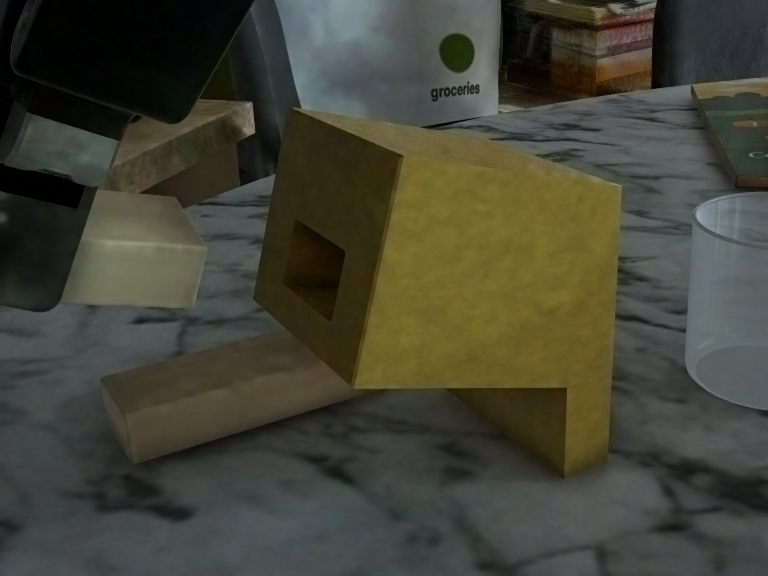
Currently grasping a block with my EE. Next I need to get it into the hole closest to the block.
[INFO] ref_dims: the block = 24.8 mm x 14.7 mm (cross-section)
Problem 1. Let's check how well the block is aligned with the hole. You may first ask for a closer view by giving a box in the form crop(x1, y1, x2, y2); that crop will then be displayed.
crop(10, 110, 450, 550)
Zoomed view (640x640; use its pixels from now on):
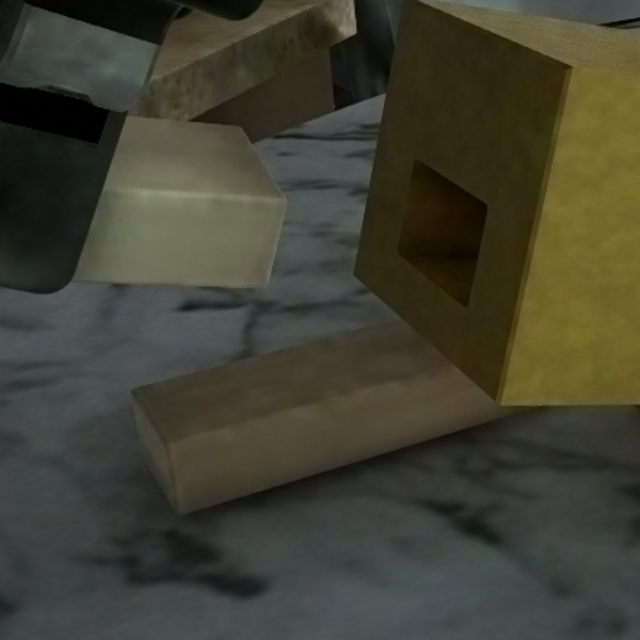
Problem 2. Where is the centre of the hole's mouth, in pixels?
[440, 230]
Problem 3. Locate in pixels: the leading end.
[255, 205]
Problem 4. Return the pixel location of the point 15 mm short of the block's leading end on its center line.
[153, 198]
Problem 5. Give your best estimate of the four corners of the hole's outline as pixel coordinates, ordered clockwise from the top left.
[414, 157], [488, 205], [467, 309], [396, 252]
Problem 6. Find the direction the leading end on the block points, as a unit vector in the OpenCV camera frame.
[0.86, 0.04, 0.51]
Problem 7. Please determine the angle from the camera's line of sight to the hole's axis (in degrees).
63
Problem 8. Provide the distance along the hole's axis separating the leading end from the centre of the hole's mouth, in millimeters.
25.5
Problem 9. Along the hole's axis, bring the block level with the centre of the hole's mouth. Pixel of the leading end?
[411, 216]
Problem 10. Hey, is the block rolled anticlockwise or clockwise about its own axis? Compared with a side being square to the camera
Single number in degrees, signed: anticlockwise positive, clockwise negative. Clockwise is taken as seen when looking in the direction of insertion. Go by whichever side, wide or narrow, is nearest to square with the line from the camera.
-27
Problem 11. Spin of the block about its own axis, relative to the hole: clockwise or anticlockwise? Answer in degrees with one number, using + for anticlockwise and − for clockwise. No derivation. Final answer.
-11
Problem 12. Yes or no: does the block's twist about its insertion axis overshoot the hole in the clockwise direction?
Yes
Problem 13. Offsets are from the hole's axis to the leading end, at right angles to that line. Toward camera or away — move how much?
10.3 mm toward the camera.
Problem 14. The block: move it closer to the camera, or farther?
Closer
